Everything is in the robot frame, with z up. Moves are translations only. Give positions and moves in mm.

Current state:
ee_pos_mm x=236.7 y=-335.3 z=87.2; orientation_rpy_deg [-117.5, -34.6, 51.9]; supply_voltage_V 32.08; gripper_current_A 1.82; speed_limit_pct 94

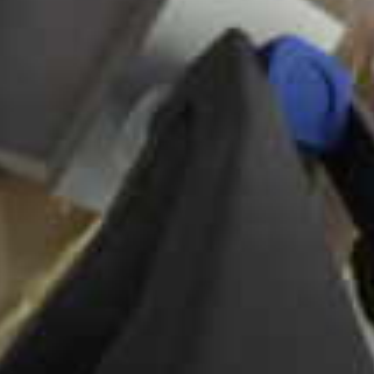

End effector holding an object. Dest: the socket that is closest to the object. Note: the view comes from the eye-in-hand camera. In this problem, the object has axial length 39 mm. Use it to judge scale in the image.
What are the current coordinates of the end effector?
x=236.7 y=-335.3 z=87.2
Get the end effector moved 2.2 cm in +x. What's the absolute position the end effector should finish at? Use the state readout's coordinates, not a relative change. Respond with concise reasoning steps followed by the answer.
Now at x=236.7 y=-335.3 z=87.2
Move by x=22.0 y=0.0 z=0.0
x: 236.7 + 22.0 = 258.7
y: -335.3 + 0.0 = -335.3
z: 87.2 + 0.0 = 87.2
Answer: x=258.7 y=-335.3 z=87.2
